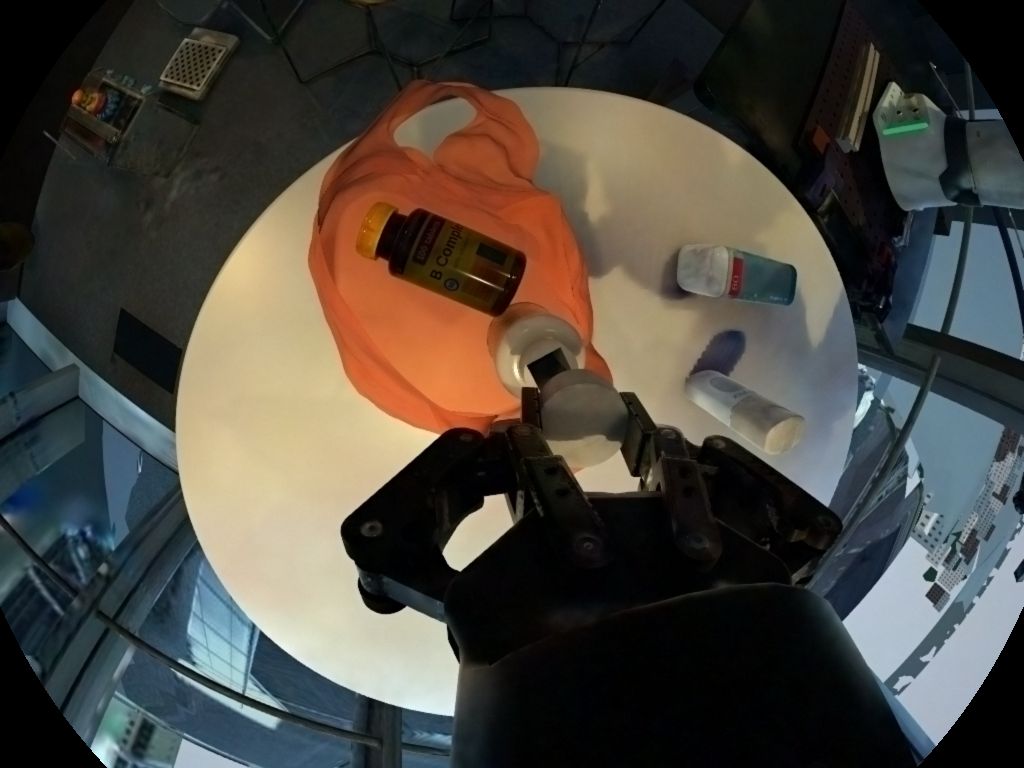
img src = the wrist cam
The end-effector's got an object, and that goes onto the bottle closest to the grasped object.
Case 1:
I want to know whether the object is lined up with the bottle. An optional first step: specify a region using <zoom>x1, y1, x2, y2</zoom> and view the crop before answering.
<zoom>460, 260, 640, 440</zoom>
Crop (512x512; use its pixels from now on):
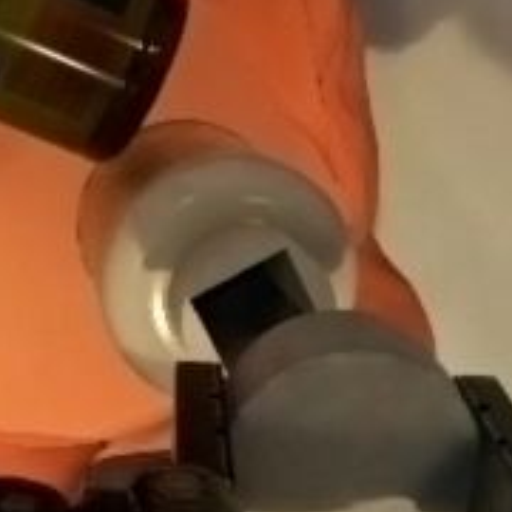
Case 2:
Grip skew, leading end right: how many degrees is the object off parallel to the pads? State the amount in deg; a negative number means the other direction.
0
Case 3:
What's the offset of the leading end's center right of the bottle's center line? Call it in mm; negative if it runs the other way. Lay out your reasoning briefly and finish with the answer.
Leading end at (334, 422), bottle at (260, 319)
Gap along the axis ≈ 43.2 mm
Pushed straight on, it lands at (266, 338)
Its miss has a component of 6.5 px right
Scale that way ≈ 4.99 px/mm
Offset = 6.5 / 4.99 = 1.3 mm
Answer: 1.3
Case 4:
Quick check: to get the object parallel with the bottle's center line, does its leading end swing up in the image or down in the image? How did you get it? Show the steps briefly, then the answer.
Leading end at (334, 422)
10 mm back along its center line: (342, 451)
If it were straight, that would be at (354, 448)
The difference has a component of 3.3 px down in the image
At about 6.08 px/mm, that's 3.3 / 6.08 = 0.5 mm
Its rear end leans asin(0.5 / 10) = 3° that way, so its leading end points up in the image
Answer: down
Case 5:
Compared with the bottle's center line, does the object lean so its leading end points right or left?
right
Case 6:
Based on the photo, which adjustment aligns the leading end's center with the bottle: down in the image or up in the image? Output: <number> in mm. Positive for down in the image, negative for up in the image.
-3.9
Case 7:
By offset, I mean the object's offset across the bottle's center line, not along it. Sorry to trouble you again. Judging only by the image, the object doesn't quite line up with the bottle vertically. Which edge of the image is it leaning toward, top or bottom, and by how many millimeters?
Bottom, 3.9 mm
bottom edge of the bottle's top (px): (258, 395)
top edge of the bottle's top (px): (263, 240)
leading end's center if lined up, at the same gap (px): (327, 400)
